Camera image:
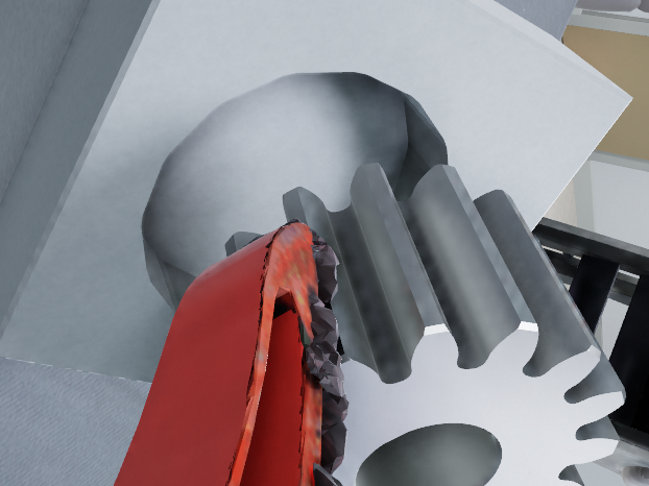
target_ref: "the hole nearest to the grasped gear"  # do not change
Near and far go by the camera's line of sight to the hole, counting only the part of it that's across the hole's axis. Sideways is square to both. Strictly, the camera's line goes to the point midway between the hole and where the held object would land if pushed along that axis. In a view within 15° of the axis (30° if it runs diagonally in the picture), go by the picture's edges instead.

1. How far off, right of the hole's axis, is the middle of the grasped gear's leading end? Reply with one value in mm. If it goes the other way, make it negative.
2.1

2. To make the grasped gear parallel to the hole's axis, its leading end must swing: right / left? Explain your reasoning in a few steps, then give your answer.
Leading end at (371,304)
20 mm back along its center line: (414,432)
If it were straight, that would be at (442,421)
The difference has a component of 29.4 px left
At about 9.43 px/mm, that's 29.4 / 9.43 = 3.1 mm
Its back end leans asin(3.1 / 20) = 9° that way, so its leading end points right
=> Left

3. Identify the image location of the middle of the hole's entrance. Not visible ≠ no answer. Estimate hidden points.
(304,222)

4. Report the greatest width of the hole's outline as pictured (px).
326 px

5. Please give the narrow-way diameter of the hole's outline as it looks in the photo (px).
252 px

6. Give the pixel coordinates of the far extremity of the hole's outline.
(361,317)

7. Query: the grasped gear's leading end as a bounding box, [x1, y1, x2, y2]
[198, 160, 535, 415]

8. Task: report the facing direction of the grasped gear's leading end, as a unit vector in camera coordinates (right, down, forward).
[-0.20, -0.68, 0.71]

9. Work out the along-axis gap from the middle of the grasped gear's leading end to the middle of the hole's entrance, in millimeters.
20.3 mm

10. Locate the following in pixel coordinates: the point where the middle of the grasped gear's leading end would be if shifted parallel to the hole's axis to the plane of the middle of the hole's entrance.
(316,213)
